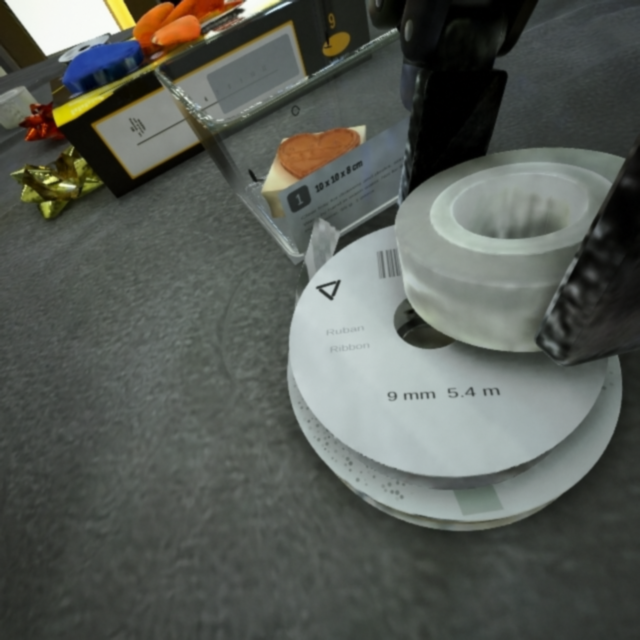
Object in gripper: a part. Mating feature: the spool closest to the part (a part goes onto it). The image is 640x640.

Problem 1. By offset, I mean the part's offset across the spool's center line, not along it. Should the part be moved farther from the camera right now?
No

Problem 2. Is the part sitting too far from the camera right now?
Yes

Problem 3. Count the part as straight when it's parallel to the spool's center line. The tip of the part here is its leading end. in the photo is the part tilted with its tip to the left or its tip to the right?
right

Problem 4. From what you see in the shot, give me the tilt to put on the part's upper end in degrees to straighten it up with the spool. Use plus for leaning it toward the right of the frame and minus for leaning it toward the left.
4°

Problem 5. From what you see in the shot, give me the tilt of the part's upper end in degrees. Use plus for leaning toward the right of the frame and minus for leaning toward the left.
-4°

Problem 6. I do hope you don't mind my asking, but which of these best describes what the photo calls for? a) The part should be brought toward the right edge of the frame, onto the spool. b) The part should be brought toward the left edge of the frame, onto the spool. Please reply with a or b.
b

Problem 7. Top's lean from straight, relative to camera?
8° away from the camera.
